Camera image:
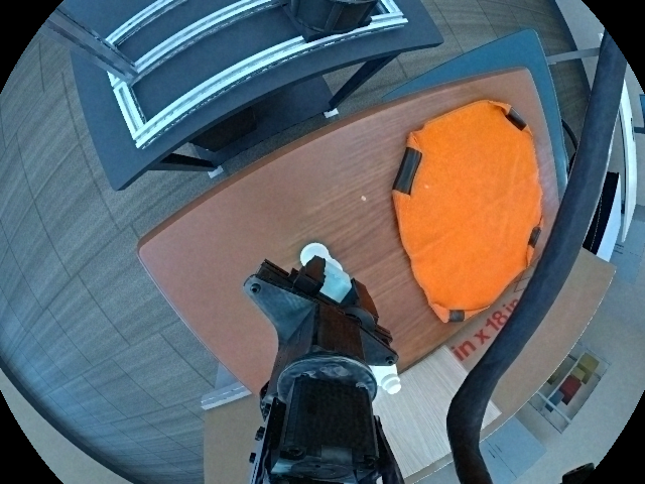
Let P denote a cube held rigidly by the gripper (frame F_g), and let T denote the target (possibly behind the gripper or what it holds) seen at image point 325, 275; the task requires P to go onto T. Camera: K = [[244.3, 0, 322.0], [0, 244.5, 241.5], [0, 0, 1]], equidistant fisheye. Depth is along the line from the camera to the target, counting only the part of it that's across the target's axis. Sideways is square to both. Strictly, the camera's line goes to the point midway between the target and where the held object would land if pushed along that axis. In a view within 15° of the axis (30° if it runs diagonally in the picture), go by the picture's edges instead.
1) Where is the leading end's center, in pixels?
(327,278)
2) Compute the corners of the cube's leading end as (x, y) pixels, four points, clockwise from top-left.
(323,258), (349,274), (331,298), (306,282)
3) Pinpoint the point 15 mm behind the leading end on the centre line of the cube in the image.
(328,286)
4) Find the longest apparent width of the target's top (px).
36
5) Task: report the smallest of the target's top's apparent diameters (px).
32
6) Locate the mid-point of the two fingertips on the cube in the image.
(329,279)
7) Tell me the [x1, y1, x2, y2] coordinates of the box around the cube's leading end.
[306, 258, 349, 298]
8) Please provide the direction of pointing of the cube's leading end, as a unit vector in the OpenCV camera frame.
[-0.01, -0.22, 0.98]
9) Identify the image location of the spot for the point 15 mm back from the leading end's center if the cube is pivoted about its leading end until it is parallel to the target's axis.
(332,287)
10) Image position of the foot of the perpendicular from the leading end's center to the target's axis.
(327,278)
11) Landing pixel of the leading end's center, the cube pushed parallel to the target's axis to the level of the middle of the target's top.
(325,275)
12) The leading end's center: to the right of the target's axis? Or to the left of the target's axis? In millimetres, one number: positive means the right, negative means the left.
-0.1
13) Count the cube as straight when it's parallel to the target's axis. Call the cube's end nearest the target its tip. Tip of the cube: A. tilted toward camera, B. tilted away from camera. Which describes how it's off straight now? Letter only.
B
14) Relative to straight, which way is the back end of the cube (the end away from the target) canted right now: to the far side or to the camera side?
Camera side
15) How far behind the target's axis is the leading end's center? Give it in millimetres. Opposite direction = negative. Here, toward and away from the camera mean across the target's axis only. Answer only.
0.2
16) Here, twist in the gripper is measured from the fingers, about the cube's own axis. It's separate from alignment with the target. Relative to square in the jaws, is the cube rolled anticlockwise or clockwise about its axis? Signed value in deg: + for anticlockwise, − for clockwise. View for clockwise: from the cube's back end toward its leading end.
-1
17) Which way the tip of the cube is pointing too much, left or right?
It points too much to the right.
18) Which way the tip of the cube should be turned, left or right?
It should be turned to the left.
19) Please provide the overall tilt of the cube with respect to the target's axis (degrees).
13
